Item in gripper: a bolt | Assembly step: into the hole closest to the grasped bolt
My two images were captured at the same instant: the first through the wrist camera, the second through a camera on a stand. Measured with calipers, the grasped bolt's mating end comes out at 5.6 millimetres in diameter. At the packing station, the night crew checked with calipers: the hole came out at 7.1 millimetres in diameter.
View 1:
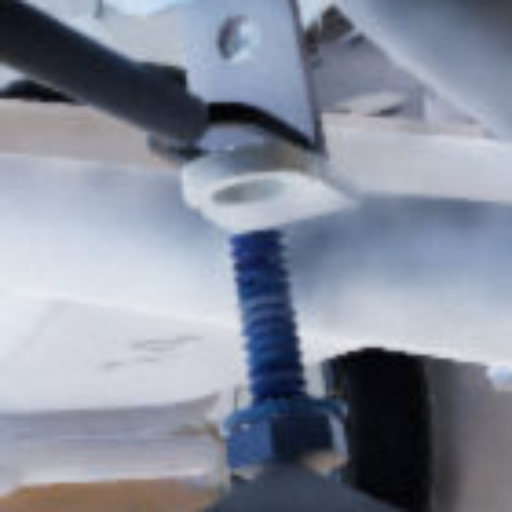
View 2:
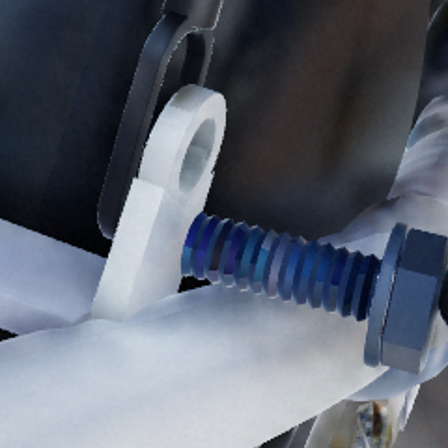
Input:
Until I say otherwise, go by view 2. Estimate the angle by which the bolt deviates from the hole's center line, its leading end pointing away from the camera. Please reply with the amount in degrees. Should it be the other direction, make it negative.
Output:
0
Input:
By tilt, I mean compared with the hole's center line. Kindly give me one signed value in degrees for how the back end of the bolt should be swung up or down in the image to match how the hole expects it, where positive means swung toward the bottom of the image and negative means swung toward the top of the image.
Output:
+4°
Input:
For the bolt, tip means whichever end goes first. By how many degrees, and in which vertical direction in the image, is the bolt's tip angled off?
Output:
4° down
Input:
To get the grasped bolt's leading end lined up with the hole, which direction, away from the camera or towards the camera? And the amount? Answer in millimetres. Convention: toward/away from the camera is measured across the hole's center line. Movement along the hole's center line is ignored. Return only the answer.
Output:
1 mm away
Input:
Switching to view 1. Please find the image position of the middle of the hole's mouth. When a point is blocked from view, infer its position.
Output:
[248, 191]
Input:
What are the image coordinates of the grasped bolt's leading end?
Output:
[255, 239]
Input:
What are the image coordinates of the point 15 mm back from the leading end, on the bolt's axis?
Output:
[278, 392]
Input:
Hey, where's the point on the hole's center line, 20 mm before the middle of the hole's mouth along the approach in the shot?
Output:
[281, 407]
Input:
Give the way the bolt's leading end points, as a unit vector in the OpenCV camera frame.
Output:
[-0.14, -0.85, 0.51]
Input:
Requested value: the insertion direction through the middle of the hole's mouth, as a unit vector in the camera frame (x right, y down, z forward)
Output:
[-0.14, -0.89, 0.44]
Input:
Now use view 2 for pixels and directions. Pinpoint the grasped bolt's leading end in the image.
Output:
[194, 243]
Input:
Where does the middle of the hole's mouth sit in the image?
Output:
[198, 155]
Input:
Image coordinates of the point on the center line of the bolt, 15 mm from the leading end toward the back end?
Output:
[358, 285]
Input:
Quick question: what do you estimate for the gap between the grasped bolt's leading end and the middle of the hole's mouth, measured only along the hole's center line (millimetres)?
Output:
3
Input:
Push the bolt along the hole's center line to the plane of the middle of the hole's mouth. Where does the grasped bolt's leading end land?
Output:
[166, 234]
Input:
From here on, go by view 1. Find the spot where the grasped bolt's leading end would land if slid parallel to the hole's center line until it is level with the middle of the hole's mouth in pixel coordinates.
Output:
[251, 213]
